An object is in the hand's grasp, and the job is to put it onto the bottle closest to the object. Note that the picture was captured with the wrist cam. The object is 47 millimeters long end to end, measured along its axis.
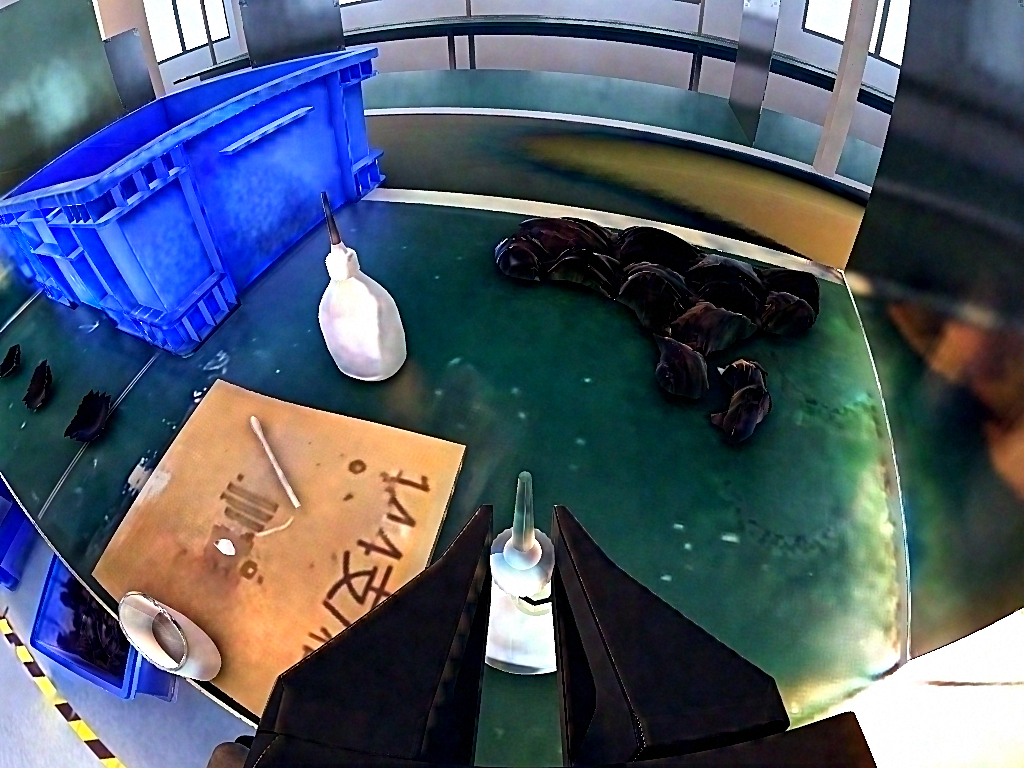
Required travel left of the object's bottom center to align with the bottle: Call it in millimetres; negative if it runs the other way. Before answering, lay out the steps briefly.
Bottom at (521, 568), bottle at (537, 583)
Gap along the axis ≈ 3.3 mm
Pushed straight on, it lands at (521, 571)
Its miss has a component of 16.2 px left
Scale that way ≈ 3.8 px/mm
Offset = 16.2 / 3.8 = 4.3 mm
Answer: -4.3

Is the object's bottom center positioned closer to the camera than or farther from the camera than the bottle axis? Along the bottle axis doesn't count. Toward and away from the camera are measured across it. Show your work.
Bottom at (521, 568), bottle at (537, 583)
Gap along the axis ≈ 3.3 mm
Pushed straight on, it lands at (521, 571)
Its miss has a component of 11.0 px farther from the camera
Scale that way ≈ 3.53 px/mm
Offset = 11.0 / 3.53 = 3.1 mm
Answer: farther

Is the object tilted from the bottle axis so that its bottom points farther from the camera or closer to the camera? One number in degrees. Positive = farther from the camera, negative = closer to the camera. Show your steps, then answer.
Bottom at (521, 568)
30 mm back along its center line: (523, 518)
If it were straight, that would be at (522, 522)
The difference has a component of 3.9 px farther from the camera
At about 4.48 px/mm, that's 3.9 / 4.48 = 0.9 mm
Its top leans asin(0.9 / 30) = 2° that way, so its bottom points closer to the camera
Answer: -2

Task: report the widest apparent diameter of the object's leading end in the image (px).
63 px

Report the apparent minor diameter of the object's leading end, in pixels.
58 px

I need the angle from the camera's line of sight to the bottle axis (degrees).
16 degrees

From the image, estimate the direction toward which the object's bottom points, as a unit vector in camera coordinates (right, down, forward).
[0.01, 0.68, 0.73]

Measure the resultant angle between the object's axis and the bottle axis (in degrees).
2 degrees
